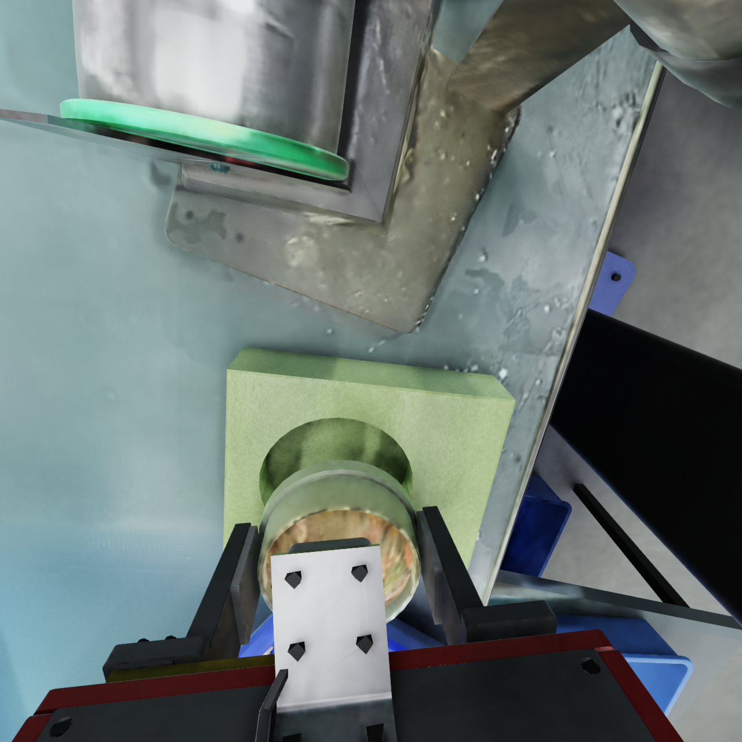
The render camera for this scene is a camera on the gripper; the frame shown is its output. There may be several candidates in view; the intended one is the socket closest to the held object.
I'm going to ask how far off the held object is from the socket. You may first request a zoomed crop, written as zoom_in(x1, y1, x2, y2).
zoom_in(230, 360, 540, 670)
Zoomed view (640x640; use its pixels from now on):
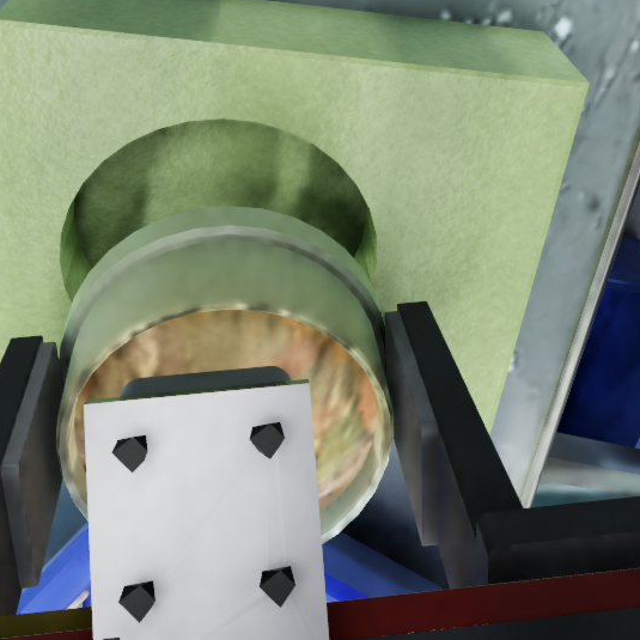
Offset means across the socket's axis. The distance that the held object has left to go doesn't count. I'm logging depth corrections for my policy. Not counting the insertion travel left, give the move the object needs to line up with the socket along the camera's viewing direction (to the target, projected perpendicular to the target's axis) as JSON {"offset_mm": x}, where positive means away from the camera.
{"offset_mm": -16.5}
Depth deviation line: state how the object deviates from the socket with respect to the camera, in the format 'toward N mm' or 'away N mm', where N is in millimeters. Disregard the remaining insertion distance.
away 16.5 mm
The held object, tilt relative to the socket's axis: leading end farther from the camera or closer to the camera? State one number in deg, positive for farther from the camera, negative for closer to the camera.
3.6
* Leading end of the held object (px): (226, 345)
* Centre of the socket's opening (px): (220, 260)
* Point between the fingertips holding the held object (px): (226, 377)
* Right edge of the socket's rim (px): (377, 261)
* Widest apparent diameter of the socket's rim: 317 px
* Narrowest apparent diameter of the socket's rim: 264 px
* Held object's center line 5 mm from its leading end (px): (226, 359)
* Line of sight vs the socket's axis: 36.1 degrees
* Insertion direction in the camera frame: [-0.05, -0.36, 0.93]
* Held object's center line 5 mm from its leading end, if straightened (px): (226, 360)
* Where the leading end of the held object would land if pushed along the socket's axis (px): (226, 317)
